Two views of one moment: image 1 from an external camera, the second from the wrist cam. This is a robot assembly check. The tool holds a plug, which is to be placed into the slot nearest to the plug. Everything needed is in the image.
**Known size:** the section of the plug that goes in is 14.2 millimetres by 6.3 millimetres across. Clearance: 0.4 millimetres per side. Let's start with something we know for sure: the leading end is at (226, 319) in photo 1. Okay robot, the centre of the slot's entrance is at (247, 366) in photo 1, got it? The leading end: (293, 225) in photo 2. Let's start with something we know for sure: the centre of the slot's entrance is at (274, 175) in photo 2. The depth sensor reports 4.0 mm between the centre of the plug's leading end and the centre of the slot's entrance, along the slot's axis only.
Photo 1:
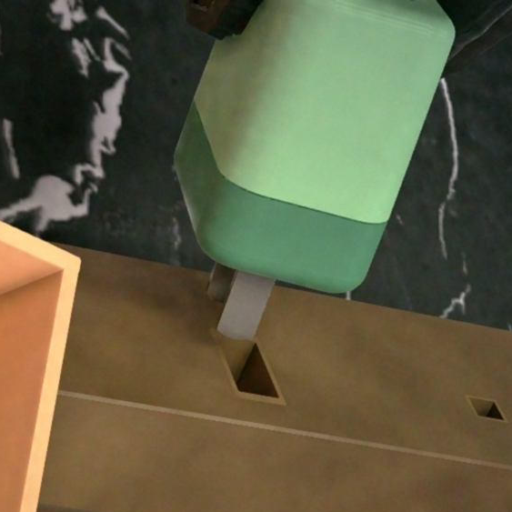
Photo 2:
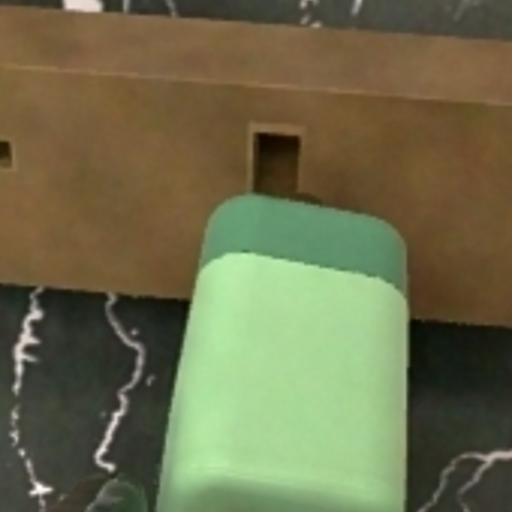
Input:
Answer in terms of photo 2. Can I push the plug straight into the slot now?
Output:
Not yet. Tilt the plug's tail end 7° nearer to the camera, pivoting on its leading end. Turn it 9° anticlockwise, as seen from its tail end. Move the plug 3.9 mm to the left and 6.2 mm nearer to the camera. Then guide it straight in.
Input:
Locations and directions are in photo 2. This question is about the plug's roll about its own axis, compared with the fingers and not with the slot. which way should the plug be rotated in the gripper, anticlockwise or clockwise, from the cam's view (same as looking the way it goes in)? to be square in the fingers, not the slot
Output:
anticlockwise
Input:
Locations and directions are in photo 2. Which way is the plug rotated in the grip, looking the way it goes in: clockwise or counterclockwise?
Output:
clockwise
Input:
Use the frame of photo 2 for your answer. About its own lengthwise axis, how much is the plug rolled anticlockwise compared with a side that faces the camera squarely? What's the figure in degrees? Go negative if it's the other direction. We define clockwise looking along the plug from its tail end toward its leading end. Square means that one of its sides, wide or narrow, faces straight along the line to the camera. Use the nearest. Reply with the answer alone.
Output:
-8
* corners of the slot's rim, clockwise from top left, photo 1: (215, 334), (255, 342), (279, 398), (238, 391)
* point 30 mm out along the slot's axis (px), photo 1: (319, 211)
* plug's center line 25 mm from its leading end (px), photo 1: (278, 180)
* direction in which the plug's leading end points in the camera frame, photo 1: [-0.31, 0.88, 0.37]
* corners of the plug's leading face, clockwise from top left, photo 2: (282, 187), (323, 195), (303, 260), (265, 253)
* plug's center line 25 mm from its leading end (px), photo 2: (282, 345)
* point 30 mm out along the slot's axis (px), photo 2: (257, 296)
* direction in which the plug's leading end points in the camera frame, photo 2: [0.09, -0.70, 0.71]
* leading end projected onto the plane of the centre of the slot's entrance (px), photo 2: (295, 210)
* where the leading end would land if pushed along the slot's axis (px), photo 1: (217, 338)
